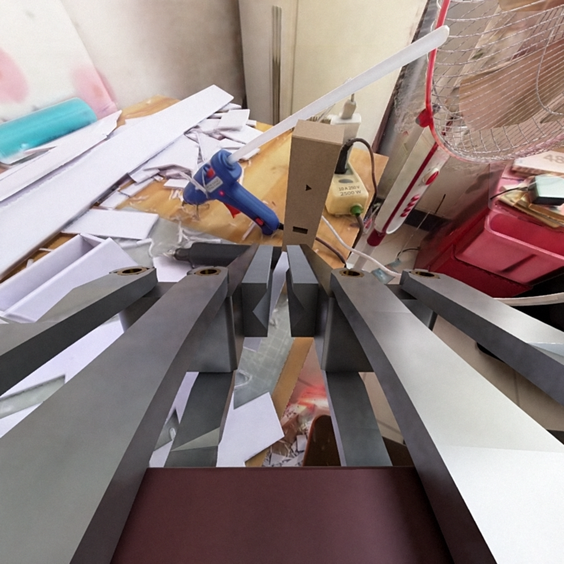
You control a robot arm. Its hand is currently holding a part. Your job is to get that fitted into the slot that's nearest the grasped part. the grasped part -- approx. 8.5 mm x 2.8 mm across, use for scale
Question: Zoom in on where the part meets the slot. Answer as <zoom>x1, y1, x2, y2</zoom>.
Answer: <zoom>240, 220, 340, 320</zoom>
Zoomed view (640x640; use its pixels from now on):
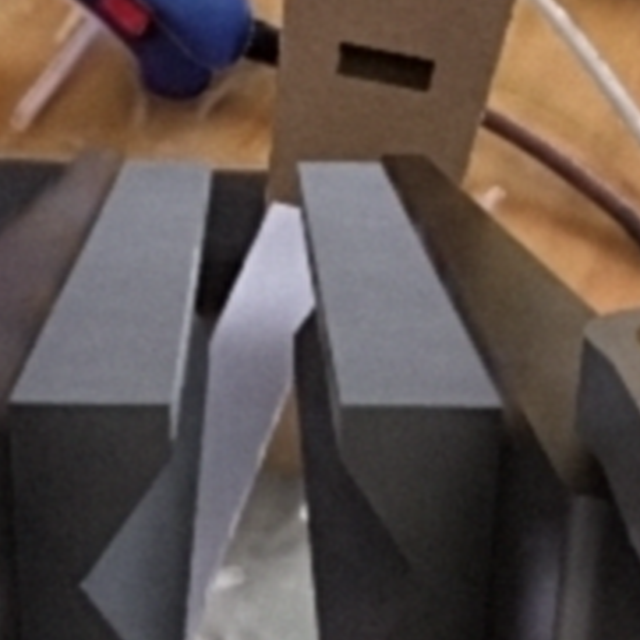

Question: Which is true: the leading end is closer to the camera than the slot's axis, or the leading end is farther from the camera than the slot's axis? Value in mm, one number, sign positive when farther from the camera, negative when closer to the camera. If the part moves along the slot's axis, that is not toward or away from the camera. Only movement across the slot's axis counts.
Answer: +3

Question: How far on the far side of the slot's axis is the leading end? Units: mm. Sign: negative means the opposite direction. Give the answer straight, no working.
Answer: +3

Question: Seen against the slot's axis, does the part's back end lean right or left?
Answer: Left

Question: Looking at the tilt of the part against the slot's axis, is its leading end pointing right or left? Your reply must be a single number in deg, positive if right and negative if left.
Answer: +5.8

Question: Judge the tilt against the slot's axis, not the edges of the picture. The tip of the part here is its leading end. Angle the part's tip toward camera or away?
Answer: toward

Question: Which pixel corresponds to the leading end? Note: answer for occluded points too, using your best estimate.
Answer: (311, 220)

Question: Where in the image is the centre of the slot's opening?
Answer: (384, 67)

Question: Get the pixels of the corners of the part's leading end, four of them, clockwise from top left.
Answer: (272, 200), (351, 221), (349, 240), (271, 219)

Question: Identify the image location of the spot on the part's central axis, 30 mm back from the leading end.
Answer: (215, 447)

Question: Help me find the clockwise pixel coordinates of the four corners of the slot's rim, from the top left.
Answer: (339, 41), (435, 60), (428, 92), (335, 73)

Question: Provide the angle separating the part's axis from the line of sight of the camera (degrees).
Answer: 47.6°

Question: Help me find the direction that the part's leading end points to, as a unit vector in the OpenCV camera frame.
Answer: [0.31, -0.77, 0.57]

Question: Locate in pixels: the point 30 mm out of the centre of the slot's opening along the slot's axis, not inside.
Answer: (331, 281)

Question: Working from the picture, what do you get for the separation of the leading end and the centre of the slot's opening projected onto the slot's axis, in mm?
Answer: 21 mm

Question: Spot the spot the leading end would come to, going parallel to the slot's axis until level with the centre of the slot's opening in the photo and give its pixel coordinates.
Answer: (348, 80)
